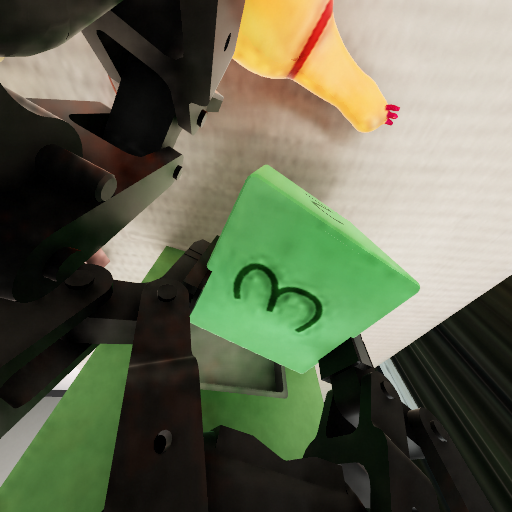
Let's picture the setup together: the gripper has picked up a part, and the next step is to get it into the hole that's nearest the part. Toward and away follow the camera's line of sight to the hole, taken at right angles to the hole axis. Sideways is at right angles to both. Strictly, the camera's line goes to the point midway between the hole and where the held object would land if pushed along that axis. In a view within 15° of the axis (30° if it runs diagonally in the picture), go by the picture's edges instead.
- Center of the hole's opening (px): (234, 329)
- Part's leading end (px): (253, 301)
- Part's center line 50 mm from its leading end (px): (300, 246)
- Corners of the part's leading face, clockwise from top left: (221, 252), (292, 291), (301, 376), (181, 321)
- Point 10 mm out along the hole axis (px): (239, 322)
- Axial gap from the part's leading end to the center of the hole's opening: 30 mm
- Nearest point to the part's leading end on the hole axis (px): (249, 307)
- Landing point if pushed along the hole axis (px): (238, 323)
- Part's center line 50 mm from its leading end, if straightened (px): (291, 245)

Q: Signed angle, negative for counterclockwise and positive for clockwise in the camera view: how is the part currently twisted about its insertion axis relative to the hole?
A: 10°

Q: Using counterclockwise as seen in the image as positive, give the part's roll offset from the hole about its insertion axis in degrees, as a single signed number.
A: -10

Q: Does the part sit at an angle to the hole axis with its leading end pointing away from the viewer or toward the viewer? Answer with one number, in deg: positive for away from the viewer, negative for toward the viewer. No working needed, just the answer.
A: -7

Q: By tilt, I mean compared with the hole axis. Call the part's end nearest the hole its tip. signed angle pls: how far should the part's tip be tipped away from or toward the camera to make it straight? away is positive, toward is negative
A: +7°

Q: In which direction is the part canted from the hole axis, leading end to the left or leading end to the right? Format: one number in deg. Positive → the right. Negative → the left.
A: -5

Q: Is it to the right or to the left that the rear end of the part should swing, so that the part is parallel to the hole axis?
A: Left

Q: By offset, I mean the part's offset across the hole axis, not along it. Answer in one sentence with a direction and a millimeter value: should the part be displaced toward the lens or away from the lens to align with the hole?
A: It should be displaced 6 mm toward the lens.

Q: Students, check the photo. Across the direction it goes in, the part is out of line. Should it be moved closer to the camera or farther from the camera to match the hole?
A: Closer
